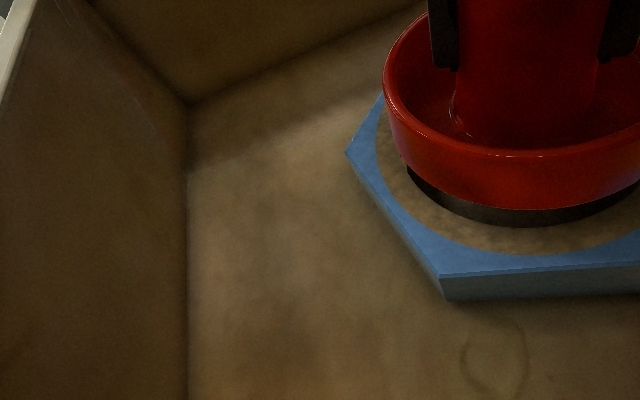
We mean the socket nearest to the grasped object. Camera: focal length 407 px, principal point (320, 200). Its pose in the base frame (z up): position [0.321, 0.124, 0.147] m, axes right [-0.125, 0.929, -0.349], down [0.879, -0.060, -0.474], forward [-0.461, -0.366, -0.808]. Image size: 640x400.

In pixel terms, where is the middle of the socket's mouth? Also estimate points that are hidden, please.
(516, 119)
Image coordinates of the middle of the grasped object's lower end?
(518, 107)
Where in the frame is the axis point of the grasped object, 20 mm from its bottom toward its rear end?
(524, 49)
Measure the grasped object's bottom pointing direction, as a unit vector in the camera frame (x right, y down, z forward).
[0.30, 0.58, 0.76]
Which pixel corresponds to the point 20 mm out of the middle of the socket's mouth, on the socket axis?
(519, 74)
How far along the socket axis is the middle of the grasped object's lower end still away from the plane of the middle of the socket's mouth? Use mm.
10 mm
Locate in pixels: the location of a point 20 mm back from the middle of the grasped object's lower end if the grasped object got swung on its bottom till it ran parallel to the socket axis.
(522, 56)
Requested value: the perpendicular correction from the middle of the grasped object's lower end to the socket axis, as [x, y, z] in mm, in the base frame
[-3.3, 0.1, 0.0]
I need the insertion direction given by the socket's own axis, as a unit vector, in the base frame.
[0.00, 0.00, -1.00]
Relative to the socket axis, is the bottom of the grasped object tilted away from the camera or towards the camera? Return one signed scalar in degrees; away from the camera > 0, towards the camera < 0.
-7
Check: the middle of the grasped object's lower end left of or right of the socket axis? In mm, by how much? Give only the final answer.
0 mm
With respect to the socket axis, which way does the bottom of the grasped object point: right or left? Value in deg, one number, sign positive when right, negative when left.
-1
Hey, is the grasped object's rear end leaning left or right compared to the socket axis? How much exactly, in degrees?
1° right
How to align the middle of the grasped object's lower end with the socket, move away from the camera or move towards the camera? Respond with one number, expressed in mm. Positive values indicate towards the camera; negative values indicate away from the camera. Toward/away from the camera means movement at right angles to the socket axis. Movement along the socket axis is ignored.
-3
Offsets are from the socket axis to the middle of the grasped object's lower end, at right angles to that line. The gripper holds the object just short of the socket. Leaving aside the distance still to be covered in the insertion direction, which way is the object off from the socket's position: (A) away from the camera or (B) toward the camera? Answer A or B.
B
